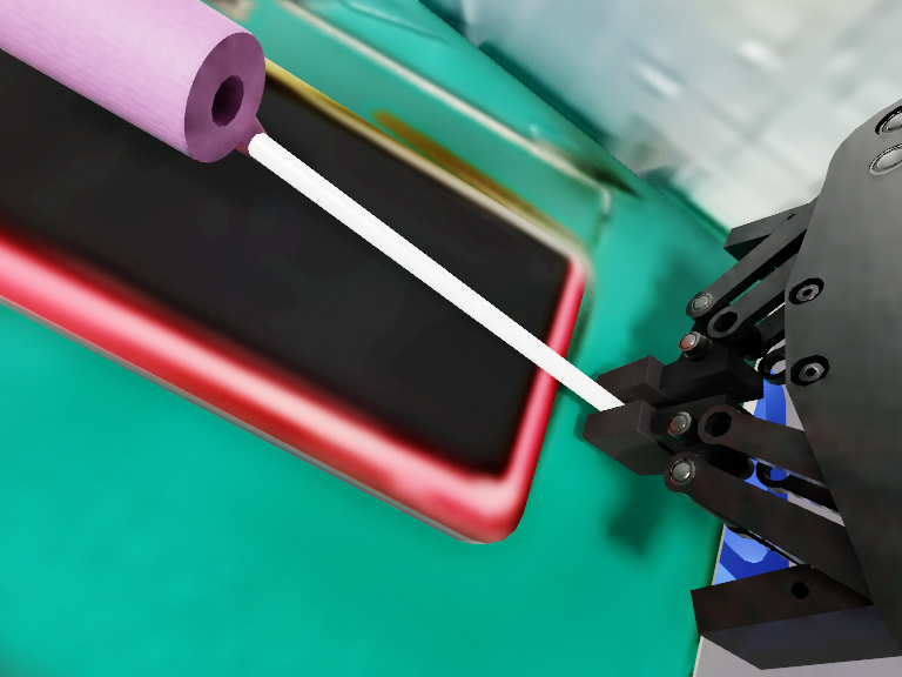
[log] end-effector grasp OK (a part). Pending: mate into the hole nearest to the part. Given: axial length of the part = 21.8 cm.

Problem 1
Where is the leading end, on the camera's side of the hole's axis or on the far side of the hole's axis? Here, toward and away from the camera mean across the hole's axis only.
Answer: Far side

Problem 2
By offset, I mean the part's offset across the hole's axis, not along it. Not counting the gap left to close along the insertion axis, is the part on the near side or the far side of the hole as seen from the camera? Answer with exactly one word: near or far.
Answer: far

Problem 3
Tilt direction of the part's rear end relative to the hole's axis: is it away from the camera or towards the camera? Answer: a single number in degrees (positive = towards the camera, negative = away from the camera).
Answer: -6.4

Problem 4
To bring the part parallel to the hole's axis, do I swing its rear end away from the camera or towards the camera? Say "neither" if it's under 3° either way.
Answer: Towards
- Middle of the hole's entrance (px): (228, 101)
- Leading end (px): (253, 141)
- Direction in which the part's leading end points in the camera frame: [-0.79, -0.56, -0.26]
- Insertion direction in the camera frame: [-0.86, -0.48, -0.13]
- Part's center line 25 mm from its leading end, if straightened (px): (374, 212)
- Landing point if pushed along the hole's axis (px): (237, 132)
